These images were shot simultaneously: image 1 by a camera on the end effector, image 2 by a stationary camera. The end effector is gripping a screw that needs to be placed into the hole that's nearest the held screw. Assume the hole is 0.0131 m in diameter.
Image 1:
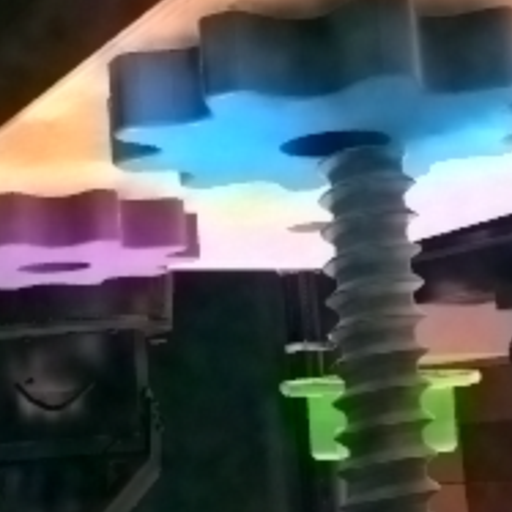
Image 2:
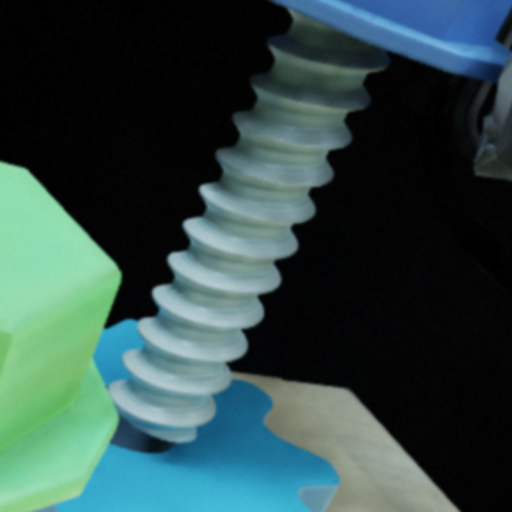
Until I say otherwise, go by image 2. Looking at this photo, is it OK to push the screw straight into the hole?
Not yet. Tilt the screw's rear end 4° closer to the camera, pivoting on its leading end. Move the screw 2.8 mm left and 0.9 mm farther from the camera. Then guide it straight in.
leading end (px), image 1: (360, 155)
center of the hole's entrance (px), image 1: (335, 145)
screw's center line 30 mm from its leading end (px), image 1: (378, 405)
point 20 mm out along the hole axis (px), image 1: (350, 310)
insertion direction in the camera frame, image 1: [-0.09, -0.99, 0.08]
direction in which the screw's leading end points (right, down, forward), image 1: [-0.07, -0.99, 0.15]
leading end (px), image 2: (147, 418)
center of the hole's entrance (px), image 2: (120, 416)
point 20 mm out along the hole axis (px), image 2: (192, 260)
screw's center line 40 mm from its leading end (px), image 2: (310, 76)
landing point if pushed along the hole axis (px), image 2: (142, 430)
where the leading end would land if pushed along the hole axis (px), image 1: (359, 142)
